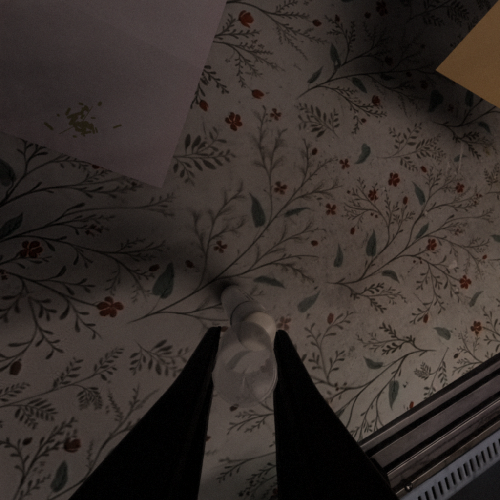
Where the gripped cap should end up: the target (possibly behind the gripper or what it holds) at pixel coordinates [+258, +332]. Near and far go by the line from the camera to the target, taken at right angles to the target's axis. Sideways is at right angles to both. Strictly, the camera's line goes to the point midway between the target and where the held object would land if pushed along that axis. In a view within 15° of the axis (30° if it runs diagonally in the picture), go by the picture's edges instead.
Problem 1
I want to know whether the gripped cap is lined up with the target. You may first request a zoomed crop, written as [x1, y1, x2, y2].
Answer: [180, 290, 290, 400]
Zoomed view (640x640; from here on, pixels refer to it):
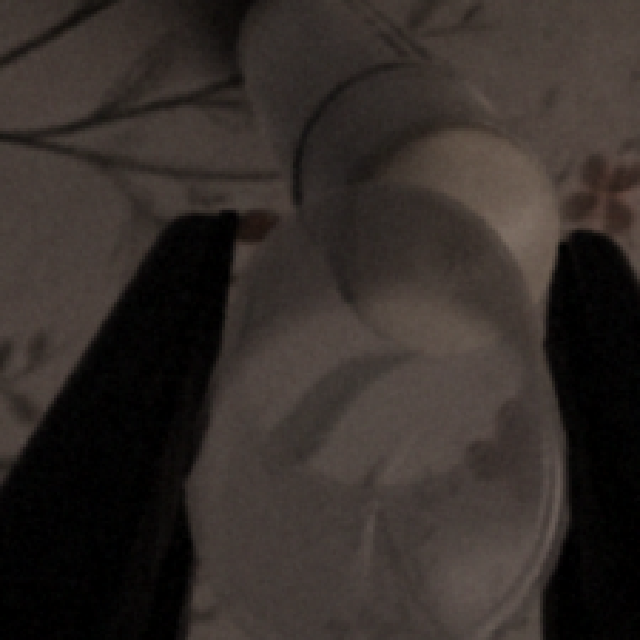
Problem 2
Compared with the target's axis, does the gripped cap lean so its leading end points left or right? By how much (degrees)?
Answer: Right, 9 deg
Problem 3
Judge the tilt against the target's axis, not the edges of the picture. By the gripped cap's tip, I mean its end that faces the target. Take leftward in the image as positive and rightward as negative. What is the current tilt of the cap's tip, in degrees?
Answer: -9°
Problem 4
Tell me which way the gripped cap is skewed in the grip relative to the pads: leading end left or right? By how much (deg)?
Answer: 0 deg
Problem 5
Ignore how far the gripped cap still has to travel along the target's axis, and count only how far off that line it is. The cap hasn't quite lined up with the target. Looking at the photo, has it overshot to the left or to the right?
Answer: It has overshot to the left.
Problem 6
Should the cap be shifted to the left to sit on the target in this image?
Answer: No
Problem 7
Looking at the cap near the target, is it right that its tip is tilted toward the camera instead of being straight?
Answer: No
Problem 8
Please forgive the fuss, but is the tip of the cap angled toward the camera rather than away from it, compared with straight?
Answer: No
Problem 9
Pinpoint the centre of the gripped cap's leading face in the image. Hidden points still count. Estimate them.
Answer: (381,336)
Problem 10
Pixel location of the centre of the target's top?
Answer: (457,248)
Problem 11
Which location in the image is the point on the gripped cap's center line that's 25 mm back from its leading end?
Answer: (378,491)
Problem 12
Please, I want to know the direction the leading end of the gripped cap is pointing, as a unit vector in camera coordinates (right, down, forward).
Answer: [-0.01, 0.05, 1.00]
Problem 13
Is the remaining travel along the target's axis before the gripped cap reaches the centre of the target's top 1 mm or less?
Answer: No
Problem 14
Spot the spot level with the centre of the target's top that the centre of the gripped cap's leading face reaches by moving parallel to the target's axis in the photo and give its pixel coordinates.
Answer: (354,278)
